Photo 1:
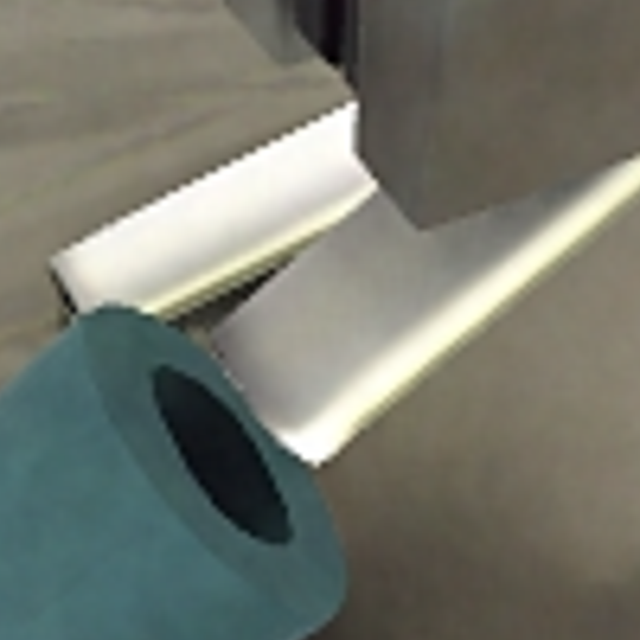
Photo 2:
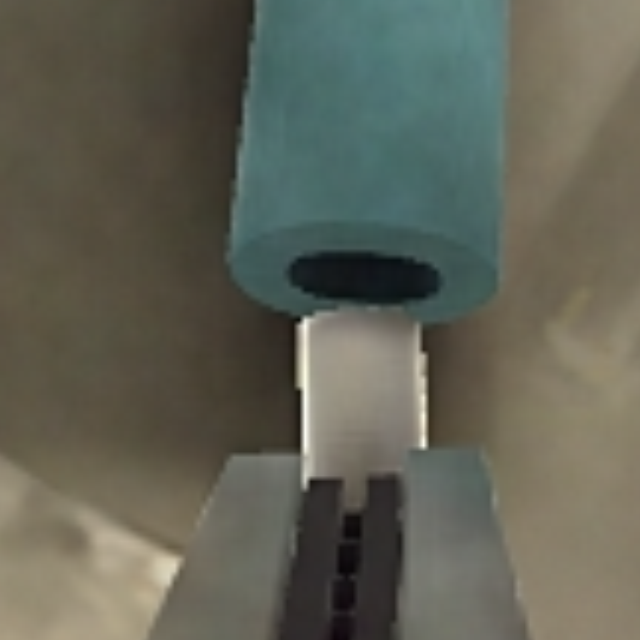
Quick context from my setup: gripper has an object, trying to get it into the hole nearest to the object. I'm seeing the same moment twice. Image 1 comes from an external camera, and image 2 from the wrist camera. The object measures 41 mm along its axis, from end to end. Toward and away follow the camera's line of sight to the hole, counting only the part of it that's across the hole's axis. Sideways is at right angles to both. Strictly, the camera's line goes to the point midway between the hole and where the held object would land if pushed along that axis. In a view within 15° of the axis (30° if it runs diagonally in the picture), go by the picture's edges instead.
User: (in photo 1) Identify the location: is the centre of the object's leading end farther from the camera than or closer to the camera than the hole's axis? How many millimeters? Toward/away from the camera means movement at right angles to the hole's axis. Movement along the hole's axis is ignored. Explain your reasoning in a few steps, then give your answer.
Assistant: Photo 1: leading end at [259, 401], hole at [222, 454]
Photo 2: leading end at [359, 319], hole at [364, 278]
Let g be the gap along the axis, d the offset away from photo 1's camera, and s the offset downward in photo 1
s ≈ -0.8 mm
In photo 1 it looks 2.9 mm out along the axis: 0.94 g + 0.35 d = 2.9
In photo 2 it looks -0.1 mm across the axis (right is positive): 0.6 d - 0.8 s = -0.1
Solving: g = 3.5 mm, d = -1.2 mm
=> closer, 1.2 mm
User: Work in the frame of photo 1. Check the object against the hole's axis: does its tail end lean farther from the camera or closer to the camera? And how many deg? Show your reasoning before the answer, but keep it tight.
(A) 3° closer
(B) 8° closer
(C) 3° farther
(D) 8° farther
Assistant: If it were straight, the object would be seen about 72° from end-on
It's seen about 80° from end-on
Its tail end leans 80 - 72 = 8° farther from the camera, so its leading end points closer to the camera
=> D
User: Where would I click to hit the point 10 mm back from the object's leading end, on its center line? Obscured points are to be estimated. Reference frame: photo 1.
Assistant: [425, 262]
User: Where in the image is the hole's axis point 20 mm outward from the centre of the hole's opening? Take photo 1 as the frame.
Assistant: [550, 190]
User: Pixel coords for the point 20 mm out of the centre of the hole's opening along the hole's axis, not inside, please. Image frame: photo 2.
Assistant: [345, 570]
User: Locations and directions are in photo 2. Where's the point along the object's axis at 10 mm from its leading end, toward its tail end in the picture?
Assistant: [365, 469]
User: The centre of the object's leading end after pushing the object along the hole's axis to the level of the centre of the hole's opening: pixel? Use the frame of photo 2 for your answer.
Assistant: [363, 269]
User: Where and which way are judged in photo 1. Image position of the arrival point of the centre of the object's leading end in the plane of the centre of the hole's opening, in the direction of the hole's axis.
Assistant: [204, 446]
